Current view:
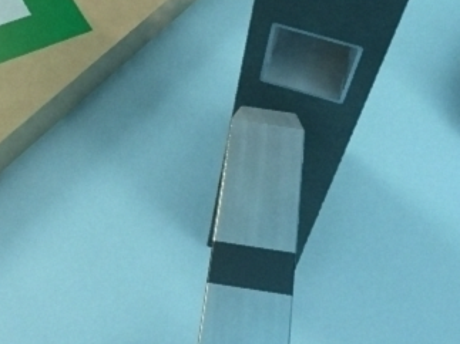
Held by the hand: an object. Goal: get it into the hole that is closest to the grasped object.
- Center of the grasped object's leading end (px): (265, 124)
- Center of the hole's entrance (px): (308, 64)
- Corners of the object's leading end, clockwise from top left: (238, 102), (299, 111), (290, 145), (233, 137)
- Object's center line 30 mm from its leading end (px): (245, 306)
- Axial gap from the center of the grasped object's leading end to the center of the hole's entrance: 9 mm
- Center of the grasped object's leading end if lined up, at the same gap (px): (295, 109)
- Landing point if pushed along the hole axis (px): (279, 80)
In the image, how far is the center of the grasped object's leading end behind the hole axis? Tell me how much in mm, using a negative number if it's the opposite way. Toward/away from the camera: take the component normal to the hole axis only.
6
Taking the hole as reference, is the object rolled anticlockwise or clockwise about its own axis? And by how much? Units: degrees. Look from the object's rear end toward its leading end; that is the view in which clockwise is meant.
Anticlockwise, 2°
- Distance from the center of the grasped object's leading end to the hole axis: 7 mm
